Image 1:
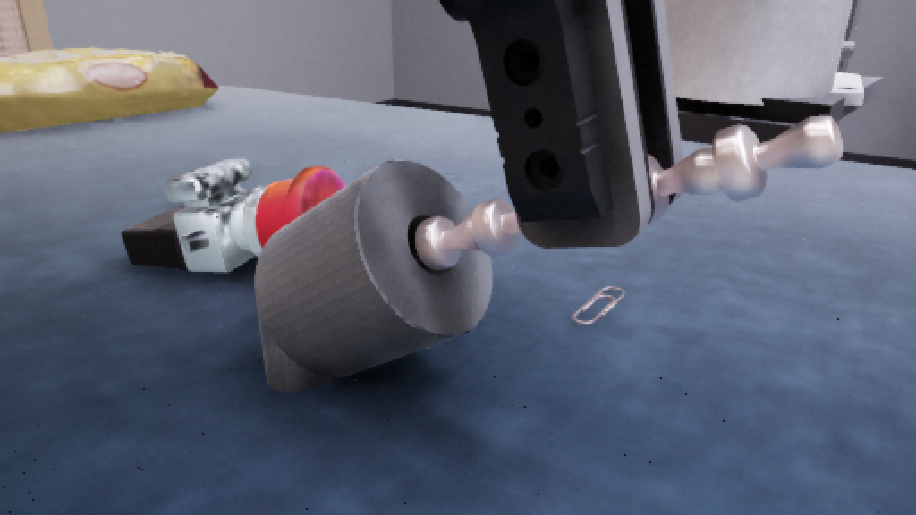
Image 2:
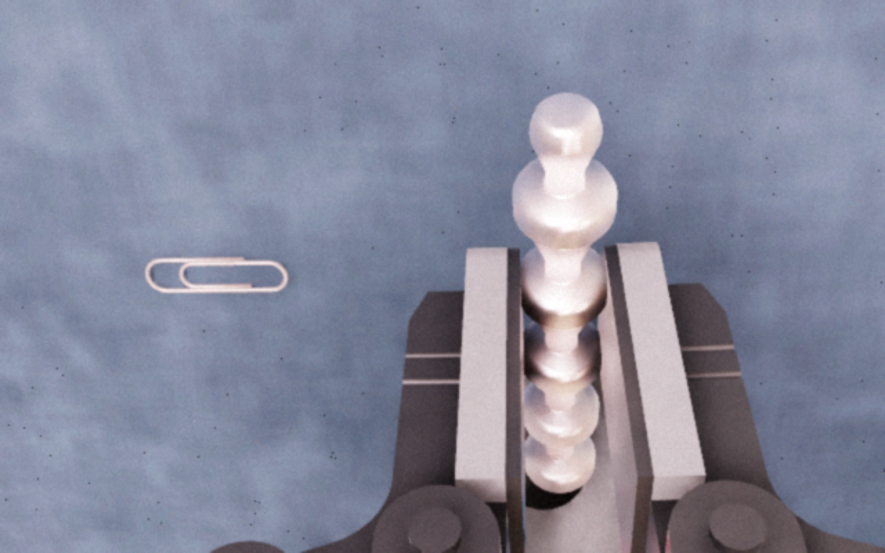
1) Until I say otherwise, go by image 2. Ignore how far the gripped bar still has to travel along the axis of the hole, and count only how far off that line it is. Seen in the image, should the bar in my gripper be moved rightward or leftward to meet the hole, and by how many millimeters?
Leftward, 3 mm

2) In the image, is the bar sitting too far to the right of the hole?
Yes

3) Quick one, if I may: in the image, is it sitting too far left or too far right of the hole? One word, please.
right

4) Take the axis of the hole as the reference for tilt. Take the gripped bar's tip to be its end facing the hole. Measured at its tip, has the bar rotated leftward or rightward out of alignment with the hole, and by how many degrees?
Leftward, 4.1°

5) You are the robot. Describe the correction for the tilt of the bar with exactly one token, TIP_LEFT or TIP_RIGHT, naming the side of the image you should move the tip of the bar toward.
TIP_RIGHT

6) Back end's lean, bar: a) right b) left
a

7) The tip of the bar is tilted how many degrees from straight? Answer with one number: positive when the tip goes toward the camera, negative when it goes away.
+8.0°
